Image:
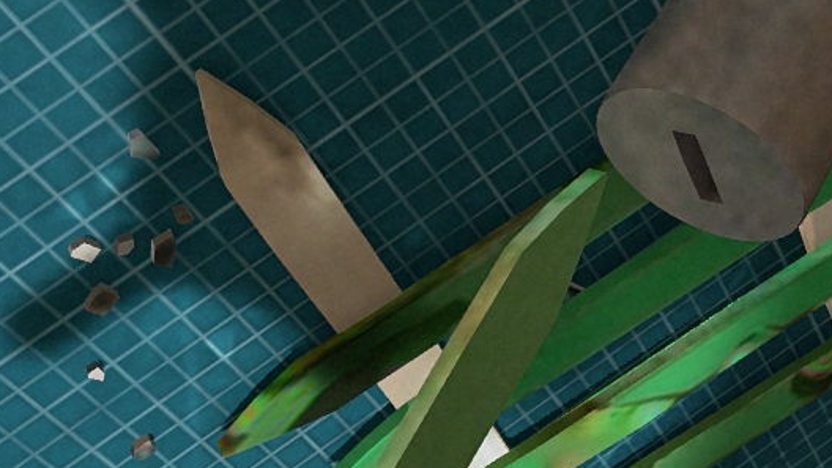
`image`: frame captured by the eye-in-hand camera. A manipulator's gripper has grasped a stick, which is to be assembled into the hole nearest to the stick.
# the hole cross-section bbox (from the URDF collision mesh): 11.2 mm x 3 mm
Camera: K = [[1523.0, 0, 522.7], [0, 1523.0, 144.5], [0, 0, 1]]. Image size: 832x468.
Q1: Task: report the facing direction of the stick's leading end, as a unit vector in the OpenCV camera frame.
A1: [0.49, -0.73, 0.49]
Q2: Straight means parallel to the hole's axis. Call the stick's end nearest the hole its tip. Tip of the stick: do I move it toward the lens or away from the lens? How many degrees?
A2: Toward the lens, 2°
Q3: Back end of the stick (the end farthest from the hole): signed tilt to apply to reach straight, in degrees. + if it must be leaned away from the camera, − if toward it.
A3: 2°
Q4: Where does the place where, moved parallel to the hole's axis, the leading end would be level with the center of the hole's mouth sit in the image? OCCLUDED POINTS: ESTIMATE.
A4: (632, 118)
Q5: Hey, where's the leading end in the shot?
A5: (598, 172)
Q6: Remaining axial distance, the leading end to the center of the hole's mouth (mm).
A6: 7.5 mm
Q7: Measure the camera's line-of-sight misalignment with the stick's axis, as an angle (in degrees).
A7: 60°
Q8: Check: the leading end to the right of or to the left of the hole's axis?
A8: left
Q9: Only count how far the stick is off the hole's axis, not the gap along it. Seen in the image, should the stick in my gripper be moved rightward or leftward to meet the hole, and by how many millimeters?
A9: Rightward, 8.3 mm
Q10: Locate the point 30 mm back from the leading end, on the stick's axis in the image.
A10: (446, 415)
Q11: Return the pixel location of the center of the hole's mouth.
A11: (697, 167)
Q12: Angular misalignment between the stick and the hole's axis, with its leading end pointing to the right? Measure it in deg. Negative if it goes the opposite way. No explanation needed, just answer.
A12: 0
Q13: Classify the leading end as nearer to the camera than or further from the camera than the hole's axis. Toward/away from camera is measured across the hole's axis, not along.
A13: nearer
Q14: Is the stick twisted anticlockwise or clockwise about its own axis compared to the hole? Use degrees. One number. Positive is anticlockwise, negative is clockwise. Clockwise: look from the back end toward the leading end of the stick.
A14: 0
